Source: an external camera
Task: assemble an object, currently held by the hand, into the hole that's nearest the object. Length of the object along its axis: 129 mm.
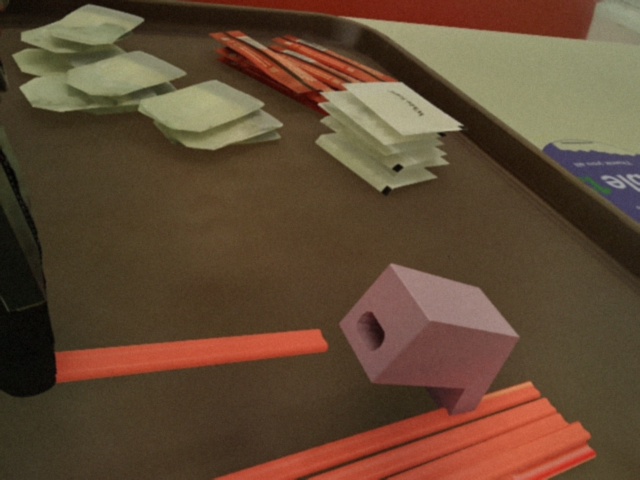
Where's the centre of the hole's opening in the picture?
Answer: (370, 330)
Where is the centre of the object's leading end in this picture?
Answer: (321, 340)
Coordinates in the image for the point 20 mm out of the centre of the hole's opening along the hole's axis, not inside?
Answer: (313, 322)
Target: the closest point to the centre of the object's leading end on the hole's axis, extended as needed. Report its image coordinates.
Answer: (344, 327)
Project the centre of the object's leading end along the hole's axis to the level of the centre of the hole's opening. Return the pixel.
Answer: (347, 343)
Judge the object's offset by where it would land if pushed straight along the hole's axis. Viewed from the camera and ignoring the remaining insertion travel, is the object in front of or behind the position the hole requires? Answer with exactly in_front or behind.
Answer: behind
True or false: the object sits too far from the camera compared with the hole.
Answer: True
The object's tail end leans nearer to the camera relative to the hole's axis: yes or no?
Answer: No
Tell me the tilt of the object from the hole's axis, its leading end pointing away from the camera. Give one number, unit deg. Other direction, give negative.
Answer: -8
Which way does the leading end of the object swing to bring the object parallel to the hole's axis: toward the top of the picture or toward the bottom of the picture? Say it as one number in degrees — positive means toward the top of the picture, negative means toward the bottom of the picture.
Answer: -11
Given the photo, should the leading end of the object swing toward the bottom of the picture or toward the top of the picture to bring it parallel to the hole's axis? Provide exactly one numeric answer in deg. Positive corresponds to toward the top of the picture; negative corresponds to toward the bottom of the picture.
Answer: -11
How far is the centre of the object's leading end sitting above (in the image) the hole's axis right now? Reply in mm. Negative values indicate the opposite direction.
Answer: -4.0
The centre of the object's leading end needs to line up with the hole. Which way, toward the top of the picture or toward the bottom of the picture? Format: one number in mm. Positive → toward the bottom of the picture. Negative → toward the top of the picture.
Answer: -4.0
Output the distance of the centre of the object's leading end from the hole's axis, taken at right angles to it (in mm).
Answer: 8.5 mm
